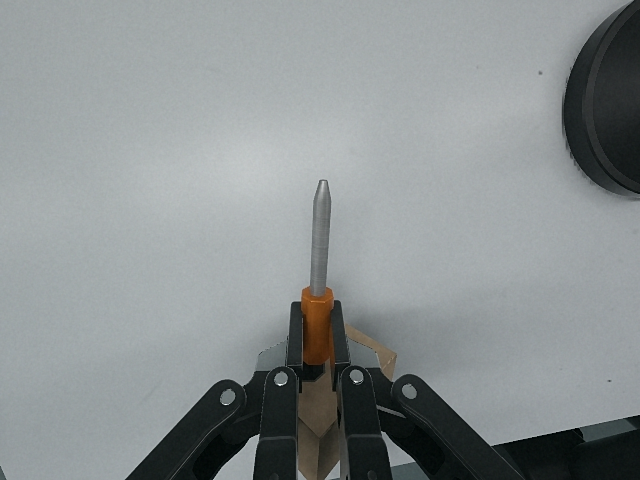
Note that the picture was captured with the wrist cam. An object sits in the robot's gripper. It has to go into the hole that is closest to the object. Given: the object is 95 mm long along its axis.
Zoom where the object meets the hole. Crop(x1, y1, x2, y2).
crop(240, 260, 420, 440)
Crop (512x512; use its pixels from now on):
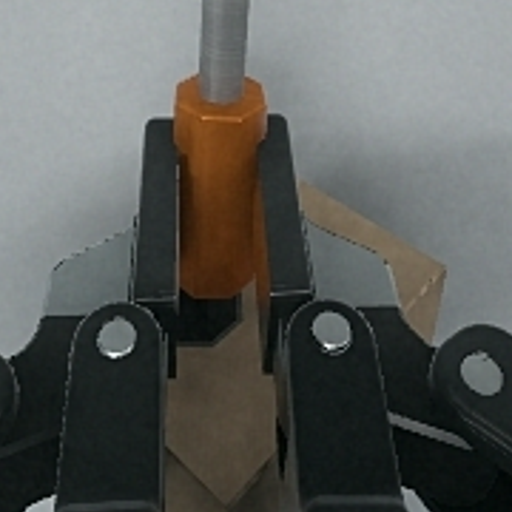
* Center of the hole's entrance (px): (191, 303)
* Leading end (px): (211, 269)
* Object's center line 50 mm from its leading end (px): (223, 40)
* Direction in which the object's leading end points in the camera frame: [-0.05, 0.93, 0.35]
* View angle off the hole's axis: 43.3 degrees
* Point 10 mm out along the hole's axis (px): (192, 262)
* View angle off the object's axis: 45.8 degrees
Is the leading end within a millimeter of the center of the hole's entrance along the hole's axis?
No
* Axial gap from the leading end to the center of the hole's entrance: 5 mm
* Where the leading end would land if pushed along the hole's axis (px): (210, 289)
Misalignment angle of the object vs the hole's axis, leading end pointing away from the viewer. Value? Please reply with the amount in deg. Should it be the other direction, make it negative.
-0.3
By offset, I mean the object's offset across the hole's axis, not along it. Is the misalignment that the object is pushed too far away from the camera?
Yes
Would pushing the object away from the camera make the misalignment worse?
Yes
